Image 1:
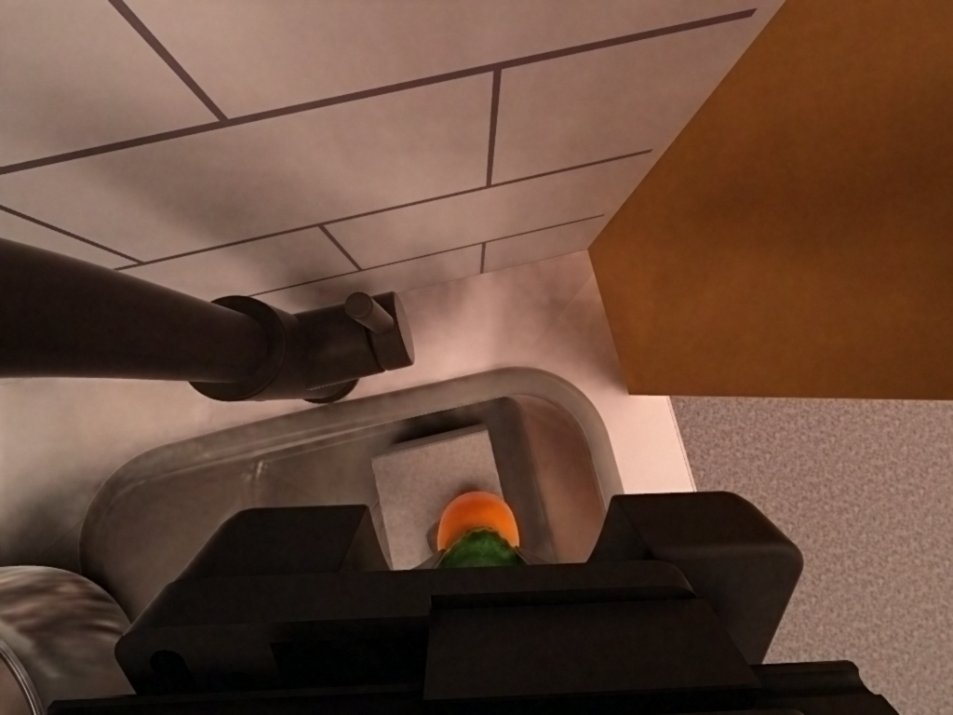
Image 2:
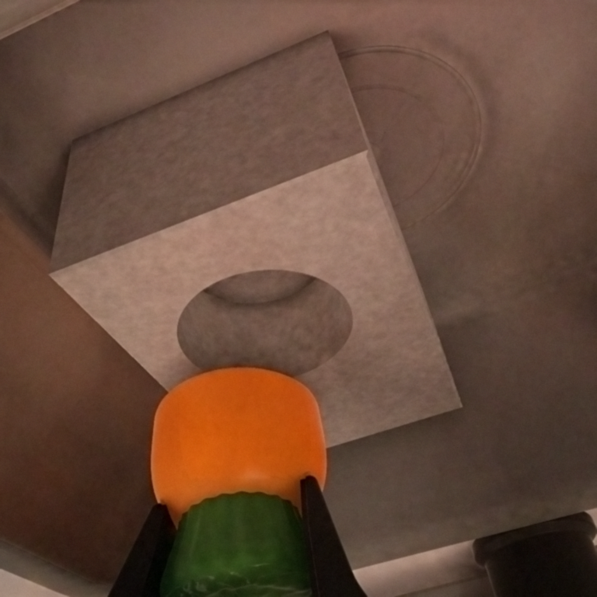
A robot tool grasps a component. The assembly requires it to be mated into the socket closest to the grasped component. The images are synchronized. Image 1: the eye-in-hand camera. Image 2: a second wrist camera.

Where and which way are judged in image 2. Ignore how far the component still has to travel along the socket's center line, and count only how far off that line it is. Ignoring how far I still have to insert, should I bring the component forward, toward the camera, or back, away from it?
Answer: I should bring it forward.
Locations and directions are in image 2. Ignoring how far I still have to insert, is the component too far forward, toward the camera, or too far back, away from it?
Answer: It's too far back.
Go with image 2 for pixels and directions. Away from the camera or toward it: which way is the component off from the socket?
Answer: away
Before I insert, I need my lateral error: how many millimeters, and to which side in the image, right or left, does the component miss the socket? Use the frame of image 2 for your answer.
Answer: 8.1 mm, left
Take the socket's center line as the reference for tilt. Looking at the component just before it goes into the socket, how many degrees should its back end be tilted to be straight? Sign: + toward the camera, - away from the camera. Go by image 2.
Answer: -3°
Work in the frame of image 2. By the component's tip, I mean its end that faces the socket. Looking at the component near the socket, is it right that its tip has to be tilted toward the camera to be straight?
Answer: Yes
